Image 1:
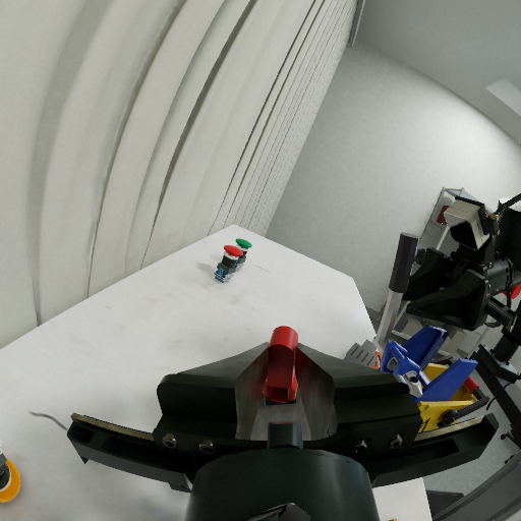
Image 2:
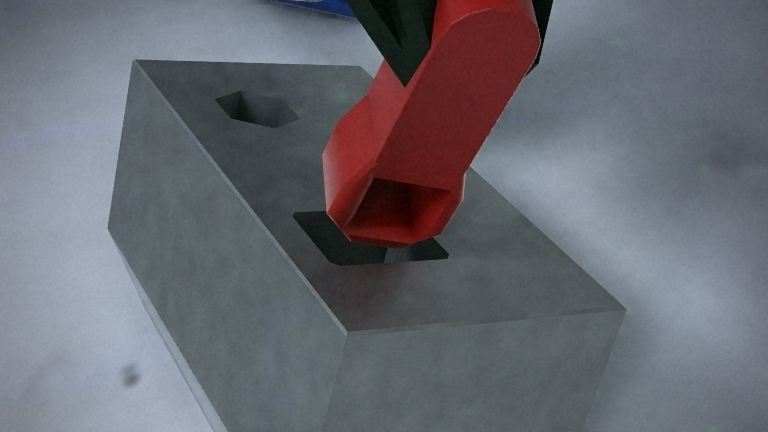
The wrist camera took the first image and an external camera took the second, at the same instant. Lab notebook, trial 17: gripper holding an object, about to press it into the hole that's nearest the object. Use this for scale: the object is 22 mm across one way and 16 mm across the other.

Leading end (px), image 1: (280, 393)
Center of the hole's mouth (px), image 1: (280, 392)
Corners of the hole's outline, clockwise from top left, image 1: (262, 381), (296, 378), (299, 402), (264, 405)
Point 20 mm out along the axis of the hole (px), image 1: (281, 385)
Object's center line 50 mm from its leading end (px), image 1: (282, 345)
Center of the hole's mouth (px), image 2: (370, 235)
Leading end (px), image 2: (370, 215)
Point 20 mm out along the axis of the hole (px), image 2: (396, 137)
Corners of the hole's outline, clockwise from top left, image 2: (288, 212), (404, 207), (453, 258), (333, 266)
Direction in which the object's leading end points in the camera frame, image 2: [-0.34, 0.61, 0.71]
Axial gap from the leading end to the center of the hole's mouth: 3.1 mm
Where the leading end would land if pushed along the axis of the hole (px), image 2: (367, 229)
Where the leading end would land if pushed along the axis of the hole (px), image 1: (280, 394)
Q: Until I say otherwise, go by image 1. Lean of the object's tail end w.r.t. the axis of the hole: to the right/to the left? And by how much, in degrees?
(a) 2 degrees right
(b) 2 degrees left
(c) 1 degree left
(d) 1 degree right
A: a
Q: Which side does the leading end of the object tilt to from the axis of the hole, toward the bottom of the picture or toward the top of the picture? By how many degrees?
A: Down, 23 degrees
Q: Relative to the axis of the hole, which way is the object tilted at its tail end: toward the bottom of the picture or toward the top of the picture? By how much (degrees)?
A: Up, 23 degrees
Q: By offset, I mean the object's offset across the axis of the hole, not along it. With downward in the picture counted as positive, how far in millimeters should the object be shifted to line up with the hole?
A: -2.0 mm
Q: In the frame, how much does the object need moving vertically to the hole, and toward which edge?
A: 2.0 mm, toward the top edge
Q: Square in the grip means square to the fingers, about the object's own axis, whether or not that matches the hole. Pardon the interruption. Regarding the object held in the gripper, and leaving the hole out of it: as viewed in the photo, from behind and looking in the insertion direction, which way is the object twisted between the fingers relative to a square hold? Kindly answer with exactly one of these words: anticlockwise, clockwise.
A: clockwise
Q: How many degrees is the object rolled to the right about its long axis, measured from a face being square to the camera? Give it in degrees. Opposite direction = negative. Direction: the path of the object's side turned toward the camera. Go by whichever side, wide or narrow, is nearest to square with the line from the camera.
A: -9
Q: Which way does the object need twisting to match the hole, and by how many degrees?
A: Counterclockwise, 16°
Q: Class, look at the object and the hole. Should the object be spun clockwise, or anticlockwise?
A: anticlockwise
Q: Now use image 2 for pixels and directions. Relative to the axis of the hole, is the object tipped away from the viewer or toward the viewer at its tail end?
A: Toward
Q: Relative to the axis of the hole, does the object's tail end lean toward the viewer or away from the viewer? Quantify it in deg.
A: Toward, 20 degrees
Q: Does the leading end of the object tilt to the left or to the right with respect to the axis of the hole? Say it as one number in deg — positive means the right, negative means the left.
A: -10
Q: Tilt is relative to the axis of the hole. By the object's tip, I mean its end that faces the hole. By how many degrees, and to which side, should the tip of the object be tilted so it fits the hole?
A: 10° to the right
